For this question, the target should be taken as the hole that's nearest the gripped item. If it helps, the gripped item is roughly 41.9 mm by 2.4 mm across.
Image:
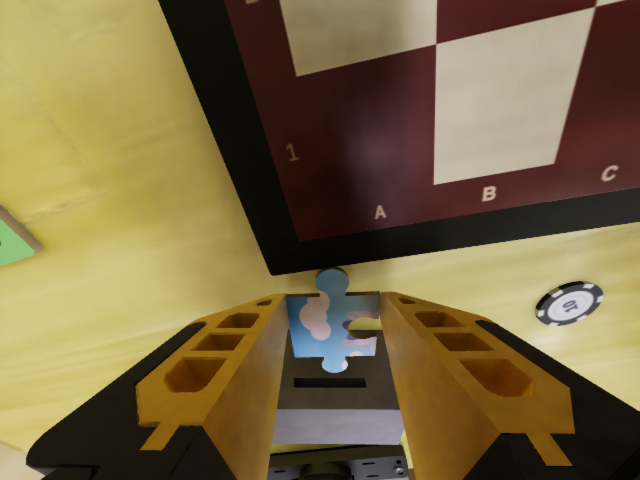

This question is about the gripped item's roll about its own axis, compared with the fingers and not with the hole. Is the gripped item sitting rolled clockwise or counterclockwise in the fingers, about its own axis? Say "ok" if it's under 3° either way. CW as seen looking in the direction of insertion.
ok
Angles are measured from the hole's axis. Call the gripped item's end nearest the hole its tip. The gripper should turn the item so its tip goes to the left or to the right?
So the tip goes to the left.
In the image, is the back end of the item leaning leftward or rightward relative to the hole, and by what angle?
Leftward, 2.1°
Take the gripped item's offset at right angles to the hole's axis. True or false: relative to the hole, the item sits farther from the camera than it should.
False
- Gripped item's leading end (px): (334, 370)
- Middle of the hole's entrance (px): (329, 382)
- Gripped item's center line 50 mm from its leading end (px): (332, 304)
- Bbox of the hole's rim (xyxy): [292, 377, 366, 387]
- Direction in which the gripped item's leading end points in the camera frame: [0.05, 0.88, 0.46]
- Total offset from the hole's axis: 5 mm
